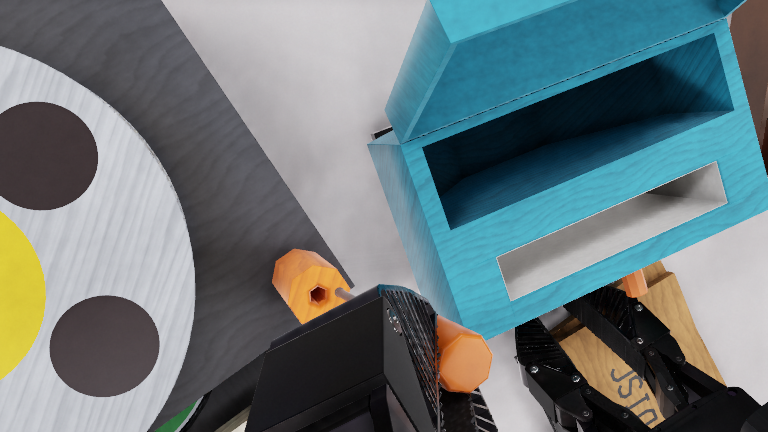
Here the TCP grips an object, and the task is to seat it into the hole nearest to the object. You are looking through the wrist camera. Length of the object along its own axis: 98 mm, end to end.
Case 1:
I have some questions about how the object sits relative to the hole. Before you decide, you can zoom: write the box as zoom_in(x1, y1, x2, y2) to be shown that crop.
zoom_in(290, 250, 390, 350)
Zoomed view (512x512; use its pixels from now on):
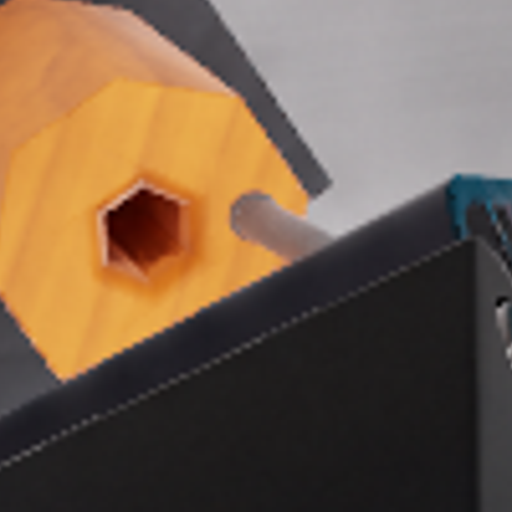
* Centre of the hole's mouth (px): (150, 237)
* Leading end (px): (246, 212)
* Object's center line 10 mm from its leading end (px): (292, 238)
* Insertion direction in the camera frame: [-0.27, -0.10, 0.96]
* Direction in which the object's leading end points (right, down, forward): [-0.36, -0.08, 0.93]
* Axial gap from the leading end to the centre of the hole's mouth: 12.1 mm
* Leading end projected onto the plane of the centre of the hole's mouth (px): (210, 179)
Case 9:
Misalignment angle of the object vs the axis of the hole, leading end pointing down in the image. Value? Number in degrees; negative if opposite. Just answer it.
1
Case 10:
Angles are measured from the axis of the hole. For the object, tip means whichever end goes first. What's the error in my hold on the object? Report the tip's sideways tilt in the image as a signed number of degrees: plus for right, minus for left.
-5°
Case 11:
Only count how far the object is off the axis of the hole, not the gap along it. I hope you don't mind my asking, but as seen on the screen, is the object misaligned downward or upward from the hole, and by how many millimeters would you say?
Upward, 3.9 mm
